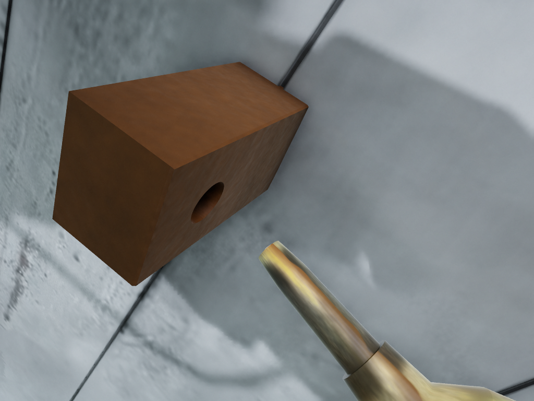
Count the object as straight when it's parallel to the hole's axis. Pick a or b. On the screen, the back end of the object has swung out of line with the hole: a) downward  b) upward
a

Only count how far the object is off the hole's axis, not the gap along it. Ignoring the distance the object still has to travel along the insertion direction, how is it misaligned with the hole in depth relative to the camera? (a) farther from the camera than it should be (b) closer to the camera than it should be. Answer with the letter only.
a

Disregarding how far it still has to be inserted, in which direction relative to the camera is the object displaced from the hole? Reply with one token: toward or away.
away

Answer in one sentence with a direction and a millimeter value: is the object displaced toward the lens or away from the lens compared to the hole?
It is displaced 7.1 mm away from the lens.

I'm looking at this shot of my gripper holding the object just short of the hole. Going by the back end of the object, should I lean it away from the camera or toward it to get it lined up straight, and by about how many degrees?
Away from the camera, 5°

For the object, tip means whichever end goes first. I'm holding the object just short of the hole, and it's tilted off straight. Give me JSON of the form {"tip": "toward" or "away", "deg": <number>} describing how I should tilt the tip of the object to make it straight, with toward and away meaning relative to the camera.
{"tip": "toward", "deg": 5}
